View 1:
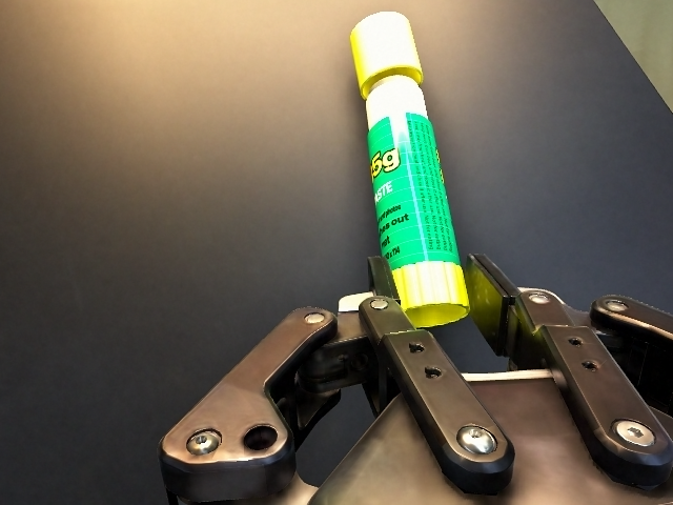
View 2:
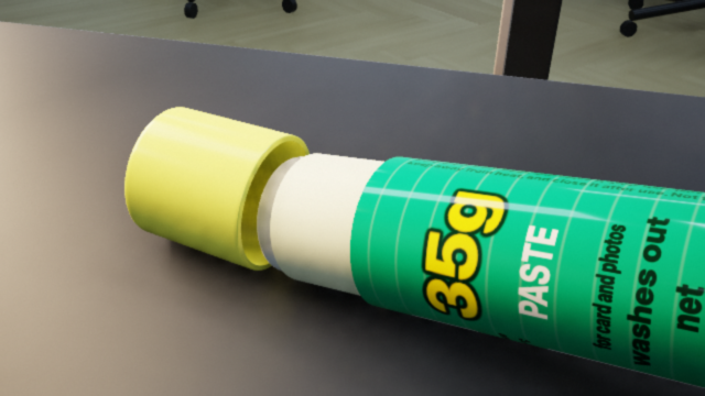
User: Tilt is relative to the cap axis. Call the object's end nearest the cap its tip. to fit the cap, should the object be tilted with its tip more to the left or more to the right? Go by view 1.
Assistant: left
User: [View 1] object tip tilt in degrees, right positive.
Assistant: 3
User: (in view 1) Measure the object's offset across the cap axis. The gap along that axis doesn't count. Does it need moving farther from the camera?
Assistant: No.
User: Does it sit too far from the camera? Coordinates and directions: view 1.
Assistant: Yes.
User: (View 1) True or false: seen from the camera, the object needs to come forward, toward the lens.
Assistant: True
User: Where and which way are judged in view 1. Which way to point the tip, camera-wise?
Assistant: Toward the camera.
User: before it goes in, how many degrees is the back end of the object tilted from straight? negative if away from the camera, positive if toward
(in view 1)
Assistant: +12°
